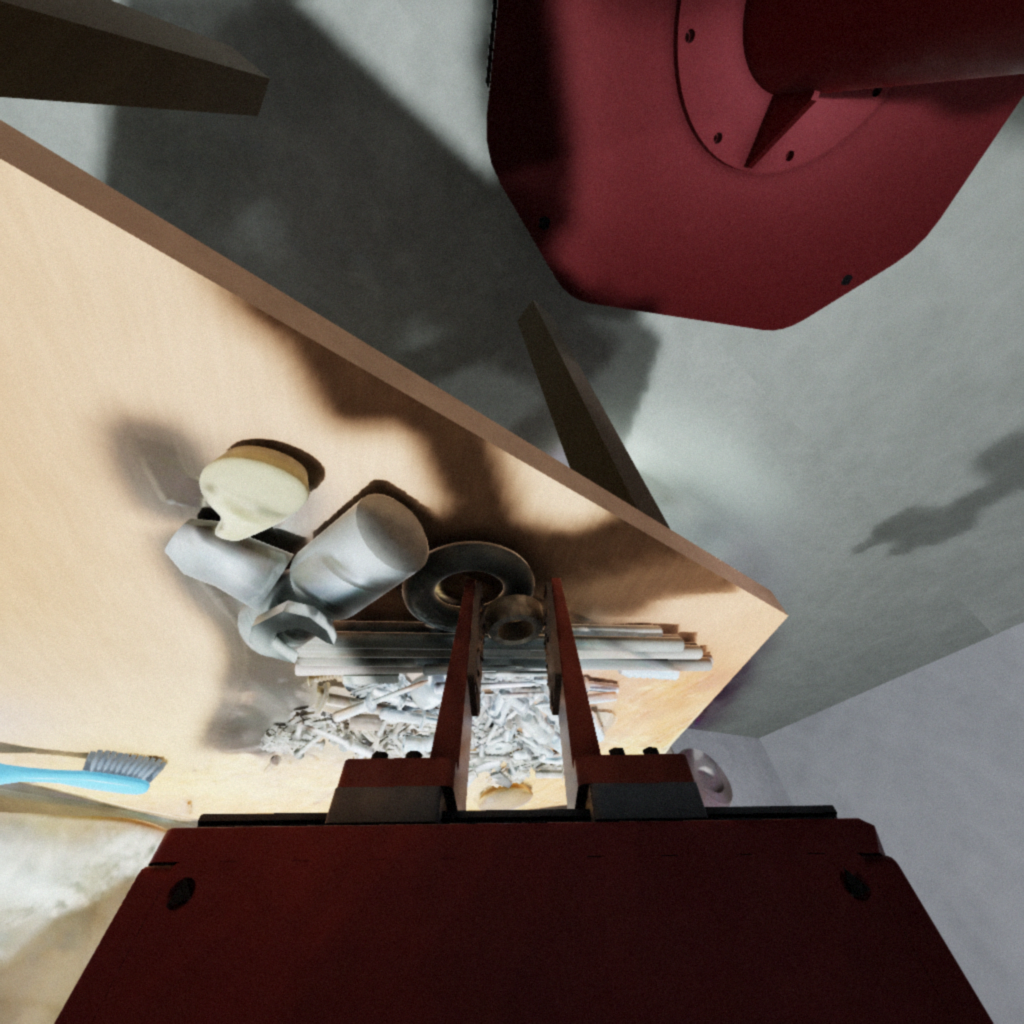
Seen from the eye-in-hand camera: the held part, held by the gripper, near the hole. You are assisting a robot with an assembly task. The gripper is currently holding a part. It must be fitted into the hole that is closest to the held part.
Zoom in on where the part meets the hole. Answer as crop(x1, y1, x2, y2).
crop(350, 460, 620, 730)
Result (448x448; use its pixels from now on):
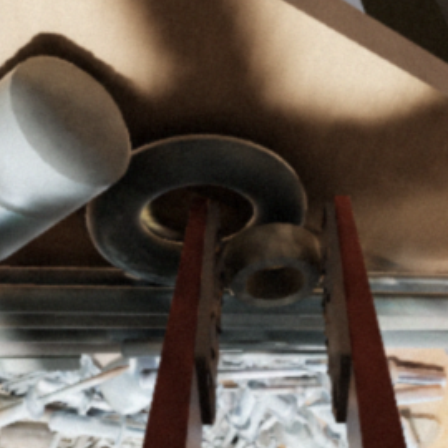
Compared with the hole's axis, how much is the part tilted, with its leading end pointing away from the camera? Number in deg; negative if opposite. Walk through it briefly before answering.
If it were straight, the part would be seen about 55° from end-on
It's seen about 56° from end-on
Its tail end leans 56 - 55 = 1° away from the camera, so its leading end points toward the camera
So: -1
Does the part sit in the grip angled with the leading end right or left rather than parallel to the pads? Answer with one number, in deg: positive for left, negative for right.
6
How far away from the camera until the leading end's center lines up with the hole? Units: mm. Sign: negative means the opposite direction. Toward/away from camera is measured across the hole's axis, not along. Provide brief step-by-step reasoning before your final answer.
Leading end at [271, 252], hole at [199, 232]
Gap along the axis ≈ 3.4 mm
Pushed straight in, it lands at [269, 241]
Its miss has a component of 16.0 px away from the camera
Scale that way ≈ 2.57 px/mm
Offset = 16.0 / 2.57 = 6.2 mm
So: -6.2
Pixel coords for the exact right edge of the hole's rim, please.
[269, 224]
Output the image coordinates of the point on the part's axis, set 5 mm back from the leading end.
[273, 270]
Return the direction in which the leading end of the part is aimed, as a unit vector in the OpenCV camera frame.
[-0.11, -0.67, 0.73]
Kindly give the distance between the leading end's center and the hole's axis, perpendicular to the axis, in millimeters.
17.5 mm
